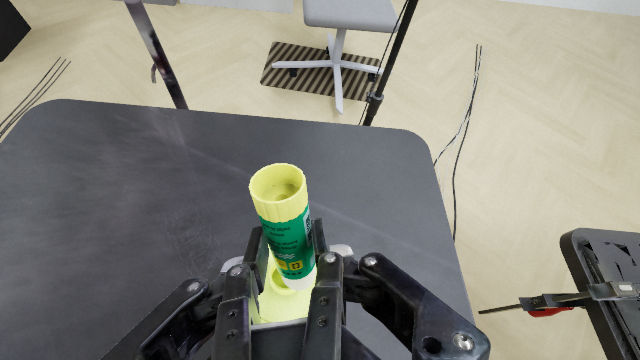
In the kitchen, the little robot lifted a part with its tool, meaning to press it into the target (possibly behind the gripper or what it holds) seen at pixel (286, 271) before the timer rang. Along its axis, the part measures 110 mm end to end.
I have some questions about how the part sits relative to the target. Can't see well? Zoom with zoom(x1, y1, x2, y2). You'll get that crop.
zoom(250, 180, 380, 310)
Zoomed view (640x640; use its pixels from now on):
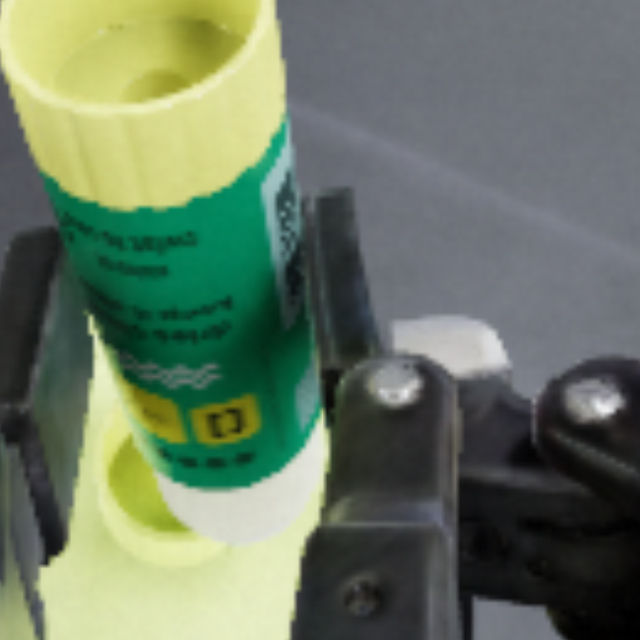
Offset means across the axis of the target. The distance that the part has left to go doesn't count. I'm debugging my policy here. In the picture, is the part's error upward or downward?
Downward
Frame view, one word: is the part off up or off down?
down
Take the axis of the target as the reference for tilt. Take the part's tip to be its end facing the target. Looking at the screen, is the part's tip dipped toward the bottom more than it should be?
Yes
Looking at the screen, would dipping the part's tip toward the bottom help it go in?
No
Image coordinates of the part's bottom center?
(243, 471)
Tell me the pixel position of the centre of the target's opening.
(180, 452)
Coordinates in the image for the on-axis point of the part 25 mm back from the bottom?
(225, 397)
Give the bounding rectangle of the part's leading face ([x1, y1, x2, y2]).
[168, 402, 317, 546]
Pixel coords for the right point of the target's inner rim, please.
(257, 454)
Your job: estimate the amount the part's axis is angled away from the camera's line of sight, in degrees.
26
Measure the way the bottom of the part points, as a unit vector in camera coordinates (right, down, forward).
[0.05, 0.71, 0.71]
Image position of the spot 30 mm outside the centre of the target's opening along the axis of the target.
(184, 409)
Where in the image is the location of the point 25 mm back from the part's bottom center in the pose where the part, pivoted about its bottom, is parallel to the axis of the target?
(253, 435)
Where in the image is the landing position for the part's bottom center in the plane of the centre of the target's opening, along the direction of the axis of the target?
(236, 496)
